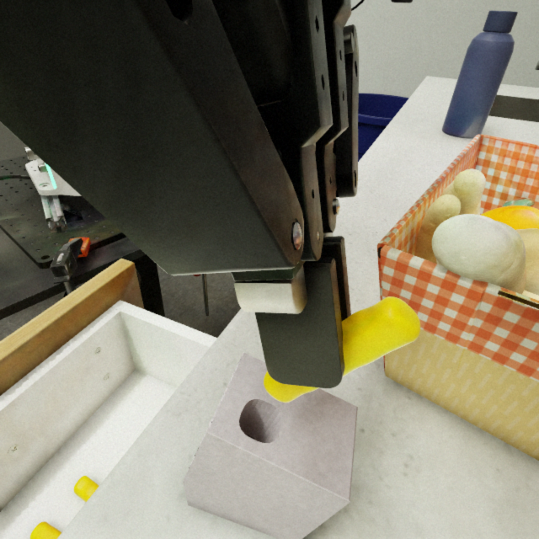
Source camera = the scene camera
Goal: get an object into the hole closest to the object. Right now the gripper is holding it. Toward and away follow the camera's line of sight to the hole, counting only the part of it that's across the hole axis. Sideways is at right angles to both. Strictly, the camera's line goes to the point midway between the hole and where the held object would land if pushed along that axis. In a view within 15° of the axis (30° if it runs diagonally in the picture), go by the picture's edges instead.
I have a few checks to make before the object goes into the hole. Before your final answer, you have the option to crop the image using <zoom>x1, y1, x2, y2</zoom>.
<zoom>200, 279, 460, 539</zoom>
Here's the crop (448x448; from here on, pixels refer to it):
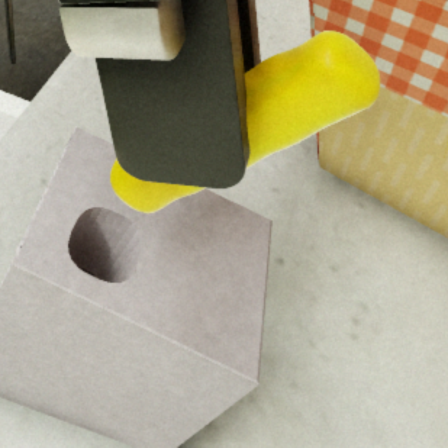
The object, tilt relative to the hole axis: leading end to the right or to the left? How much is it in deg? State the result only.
21° left
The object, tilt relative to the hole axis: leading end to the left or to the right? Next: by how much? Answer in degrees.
21° left
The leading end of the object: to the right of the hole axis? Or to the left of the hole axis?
Left
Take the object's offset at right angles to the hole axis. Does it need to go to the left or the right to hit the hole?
right
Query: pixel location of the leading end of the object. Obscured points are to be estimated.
(130,183)
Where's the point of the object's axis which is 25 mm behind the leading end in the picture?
(223,133)
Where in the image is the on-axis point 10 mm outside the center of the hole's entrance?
(122,220)
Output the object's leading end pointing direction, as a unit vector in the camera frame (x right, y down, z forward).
[-0.64, 0.53, 0.55]
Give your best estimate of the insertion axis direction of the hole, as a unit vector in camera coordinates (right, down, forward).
[-0.33, 0.74, 0.59]
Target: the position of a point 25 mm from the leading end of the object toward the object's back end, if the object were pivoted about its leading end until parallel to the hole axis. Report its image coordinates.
(179,104)
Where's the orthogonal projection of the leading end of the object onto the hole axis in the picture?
(143,188)
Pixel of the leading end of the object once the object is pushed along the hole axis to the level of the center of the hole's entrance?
(95,239)
